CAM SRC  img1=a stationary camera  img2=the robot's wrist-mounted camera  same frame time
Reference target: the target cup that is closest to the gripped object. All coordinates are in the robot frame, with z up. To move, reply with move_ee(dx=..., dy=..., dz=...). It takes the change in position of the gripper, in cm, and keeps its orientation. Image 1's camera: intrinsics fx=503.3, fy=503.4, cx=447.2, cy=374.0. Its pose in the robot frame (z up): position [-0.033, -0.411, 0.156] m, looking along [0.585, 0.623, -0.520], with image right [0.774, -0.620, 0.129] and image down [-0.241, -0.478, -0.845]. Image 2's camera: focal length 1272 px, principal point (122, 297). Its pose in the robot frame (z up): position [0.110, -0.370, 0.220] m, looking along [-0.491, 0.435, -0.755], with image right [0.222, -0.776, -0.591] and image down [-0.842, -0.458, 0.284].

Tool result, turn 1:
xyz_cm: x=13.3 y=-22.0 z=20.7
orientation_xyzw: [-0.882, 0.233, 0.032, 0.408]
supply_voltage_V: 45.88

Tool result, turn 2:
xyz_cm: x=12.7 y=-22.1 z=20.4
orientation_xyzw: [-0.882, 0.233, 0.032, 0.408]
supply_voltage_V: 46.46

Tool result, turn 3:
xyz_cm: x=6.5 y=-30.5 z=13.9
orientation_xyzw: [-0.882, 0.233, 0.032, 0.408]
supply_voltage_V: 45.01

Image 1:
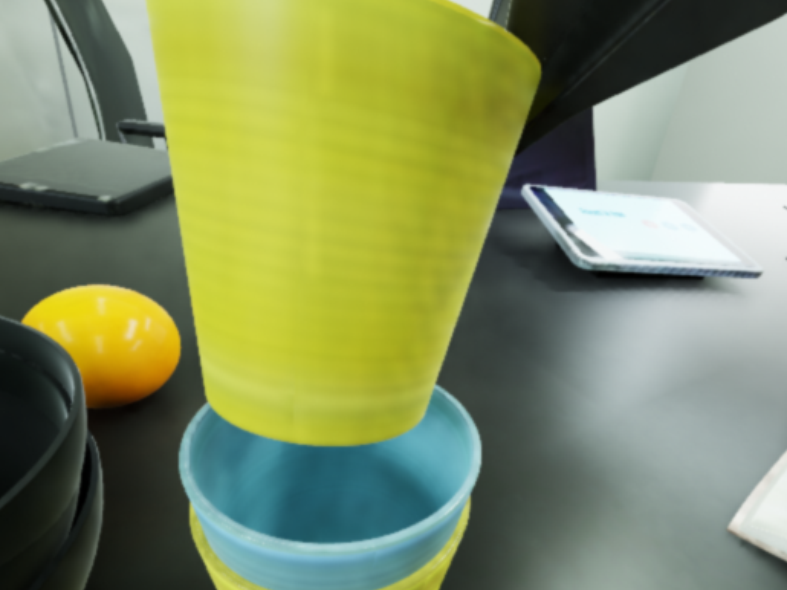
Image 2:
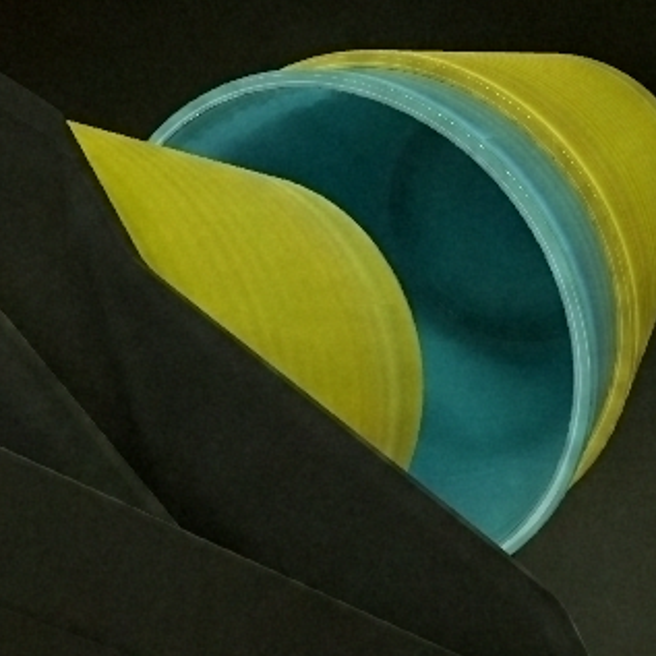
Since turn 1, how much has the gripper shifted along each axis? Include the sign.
x=-6.8 y=-8.5 z=-6.8
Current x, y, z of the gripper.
x=6.5 y=-30.5 z=13.9
